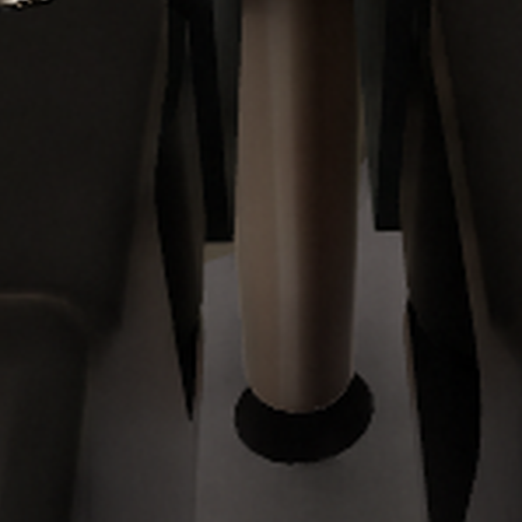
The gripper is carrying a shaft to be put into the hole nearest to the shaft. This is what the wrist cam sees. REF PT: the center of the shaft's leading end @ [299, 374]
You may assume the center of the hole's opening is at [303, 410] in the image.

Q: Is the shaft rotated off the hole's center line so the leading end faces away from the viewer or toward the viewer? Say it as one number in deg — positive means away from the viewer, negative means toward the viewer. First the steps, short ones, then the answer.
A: If it were straight, the shaft would be seen about 45° from end-on
It's seen about 42° from end-on
Its back end leans 45 - 42 = 3° toward the viewer, so its leading end points away from the viewer
Answer: 3
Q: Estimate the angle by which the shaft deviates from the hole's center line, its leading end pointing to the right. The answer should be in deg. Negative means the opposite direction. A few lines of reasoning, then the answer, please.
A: Leading end at [299, 374]
30 mm back along its center line: [294, 160]
If it were straight, that would be at [256, 154]
The difference has a component of 36.8 px to the right
At about 10.64 px/mm, that's 36.8 / 10.64 = 3.5 mm
Its back end leans asin(3.5 / 30) = 7° that way, so its leading end points to the left
Answer: -7
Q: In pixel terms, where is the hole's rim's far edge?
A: [293, 361]
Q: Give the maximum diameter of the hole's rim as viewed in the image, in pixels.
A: 140
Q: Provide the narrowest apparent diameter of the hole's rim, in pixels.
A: 102
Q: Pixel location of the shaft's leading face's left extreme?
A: [244, 380]
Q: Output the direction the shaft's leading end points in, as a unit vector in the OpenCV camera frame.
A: [0.01, 0.72, 0.69]
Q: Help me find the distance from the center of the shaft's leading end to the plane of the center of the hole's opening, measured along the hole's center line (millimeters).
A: 4.2
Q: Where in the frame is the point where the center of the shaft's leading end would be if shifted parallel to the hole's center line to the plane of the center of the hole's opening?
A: [304, 399]
